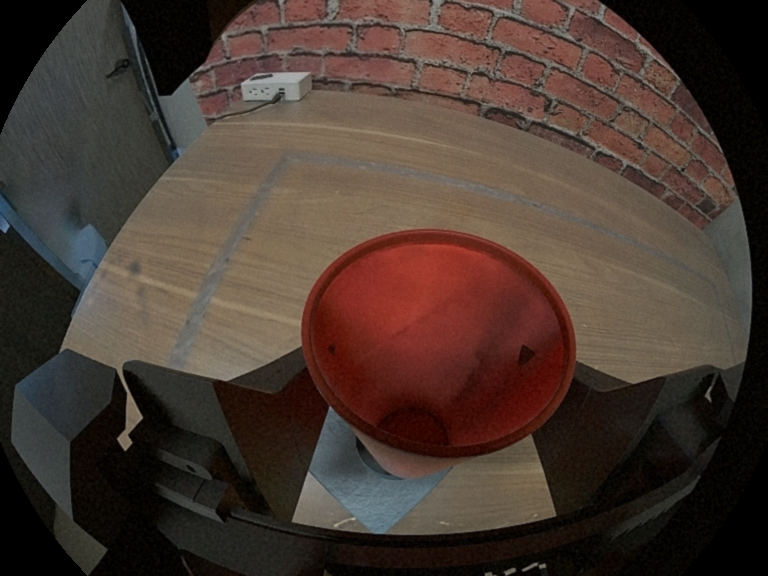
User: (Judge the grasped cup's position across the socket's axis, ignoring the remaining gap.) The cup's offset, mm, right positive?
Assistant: 7.6 mm
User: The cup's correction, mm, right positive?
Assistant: -7.6 mm
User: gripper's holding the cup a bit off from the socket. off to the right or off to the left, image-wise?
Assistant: to the right
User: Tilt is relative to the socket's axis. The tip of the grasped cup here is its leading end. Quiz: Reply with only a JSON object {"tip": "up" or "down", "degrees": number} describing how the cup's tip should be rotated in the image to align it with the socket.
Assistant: {"tip": "up", "degrees": 16}
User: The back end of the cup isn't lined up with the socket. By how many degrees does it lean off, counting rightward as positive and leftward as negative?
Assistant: -6°
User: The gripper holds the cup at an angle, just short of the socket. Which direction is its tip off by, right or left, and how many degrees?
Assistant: Right, 6 degrees
